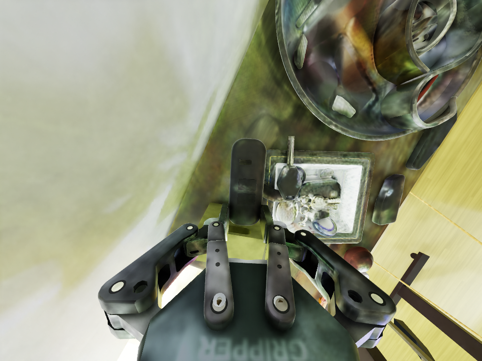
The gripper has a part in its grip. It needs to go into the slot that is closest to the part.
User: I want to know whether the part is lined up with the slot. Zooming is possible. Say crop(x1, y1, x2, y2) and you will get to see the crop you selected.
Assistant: crop(170, 110, 310, 250)
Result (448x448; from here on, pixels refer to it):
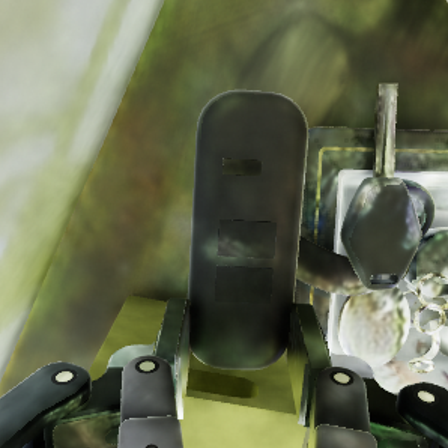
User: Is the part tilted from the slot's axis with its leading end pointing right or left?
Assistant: Right
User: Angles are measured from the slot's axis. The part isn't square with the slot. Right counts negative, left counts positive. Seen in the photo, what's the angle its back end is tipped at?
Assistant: 8°
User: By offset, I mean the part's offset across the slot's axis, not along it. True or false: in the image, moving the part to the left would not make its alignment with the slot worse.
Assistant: True
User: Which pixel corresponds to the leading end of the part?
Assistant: (236, 367)
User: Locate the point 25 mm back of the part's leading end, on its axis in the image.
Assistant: (240, 298)
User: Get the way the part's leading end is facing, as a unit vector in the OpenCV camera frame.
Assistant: [-0.06, 0.99, 0.15]
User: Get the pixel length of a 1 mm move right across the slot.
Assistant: 2.8
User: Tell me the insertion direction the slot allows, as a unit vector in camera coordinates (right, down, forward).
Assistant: [-0.20, 0.97, 0.14]
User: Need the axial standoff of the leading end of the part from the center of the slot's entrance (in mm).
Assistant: 7.3
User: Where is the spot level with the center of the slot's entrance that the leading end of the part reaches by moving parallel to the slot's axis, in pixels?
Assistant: (231, 386)
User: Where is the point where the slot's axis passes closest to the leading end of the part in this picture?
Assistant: (210, 362)
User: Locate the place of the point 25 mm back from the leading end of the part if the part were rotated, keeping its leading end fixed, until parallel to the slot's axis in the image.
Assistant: (251, 299)
